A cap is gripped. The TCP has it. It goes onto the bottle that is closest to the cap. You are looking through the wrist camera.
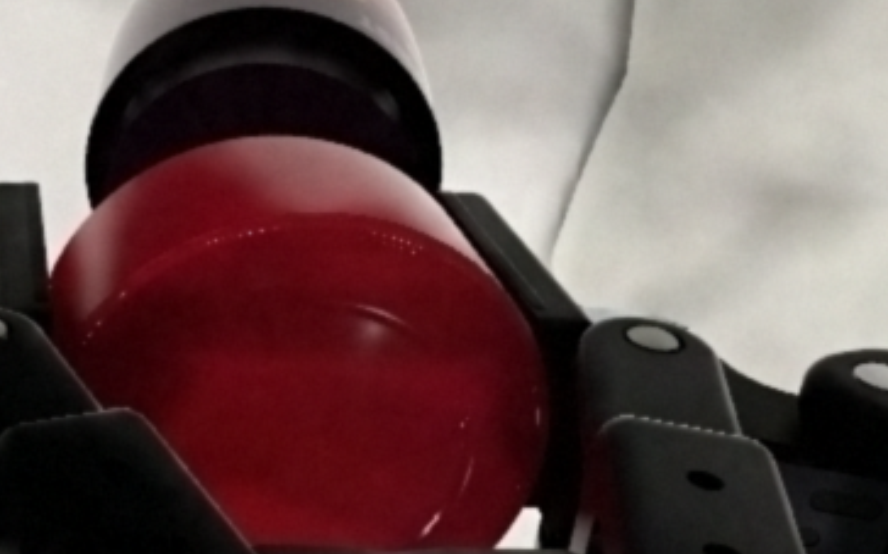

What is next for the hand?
Swing the cap's rear end 10° left and 3° farther from the camera, pivoting on its leading end. Then guide it straight on.

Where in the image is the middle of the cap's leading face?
(256, 342)

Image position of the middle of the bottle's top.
(259, 211)

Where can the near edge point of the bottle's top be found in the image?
(260, 60)

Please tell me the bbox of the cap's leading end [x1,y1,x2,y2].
[34, 134, 480, 525]

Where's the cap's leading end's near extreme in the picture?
(254, 134)

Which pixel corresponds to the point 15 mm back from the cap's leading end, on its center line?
(282, 415)

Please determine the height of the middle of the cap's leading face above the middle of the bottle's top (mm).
32.1

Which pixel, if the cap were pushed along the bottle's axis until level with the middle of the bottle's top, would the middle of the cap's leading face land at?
(257, 212)

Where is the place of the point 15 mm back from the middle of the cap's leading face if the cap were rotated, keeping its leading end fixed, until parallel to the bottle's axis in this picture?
(256, 421)
